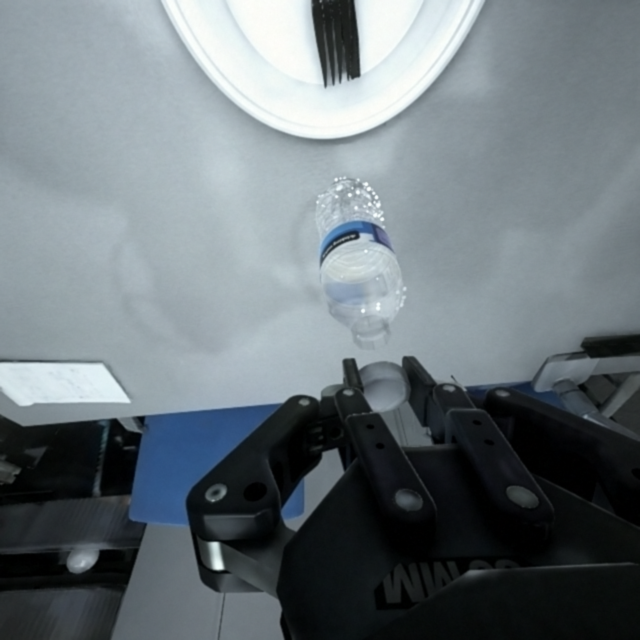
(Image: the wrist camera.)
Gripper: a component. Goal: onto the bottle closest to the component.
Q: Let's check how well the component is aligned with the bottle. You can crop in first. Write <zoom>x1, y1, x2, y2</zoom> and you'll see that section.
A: <zoom>290, 290, 420, 420</zoom>
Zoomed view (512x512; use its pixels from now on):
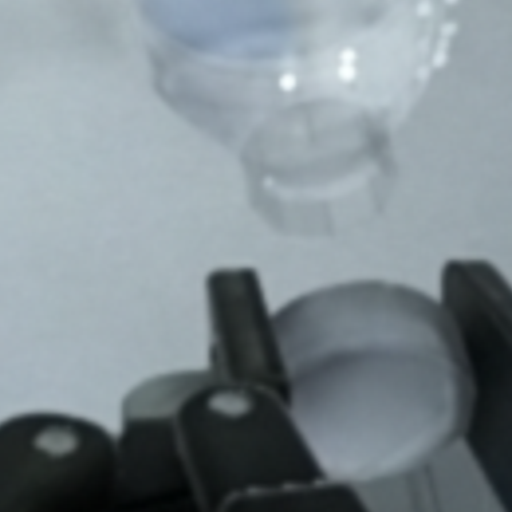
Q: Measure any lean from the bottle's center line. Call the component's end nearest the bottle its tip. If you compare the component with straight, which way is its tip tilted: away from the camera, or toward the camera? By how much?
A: Away from the camera, 6 degrees
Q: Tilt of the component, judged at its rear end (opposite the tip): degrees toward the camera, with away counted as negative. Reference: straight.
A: 6°
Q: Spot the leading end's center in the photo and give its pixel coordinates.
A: (352, 348)
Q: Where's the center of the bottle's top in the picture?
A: (323, 192)
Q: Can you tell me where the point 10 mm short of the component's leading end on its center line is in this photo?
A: (366, 406)
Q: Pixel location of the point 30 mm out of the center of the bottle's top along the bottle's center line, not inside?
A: (355, 350)
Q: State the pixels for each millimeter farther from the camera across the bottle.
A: 4.0
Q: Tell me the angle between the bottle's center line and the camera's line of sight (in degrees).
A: 50
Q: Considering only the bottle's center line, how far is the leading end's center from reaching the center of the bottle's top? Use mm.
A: 31.3 mm
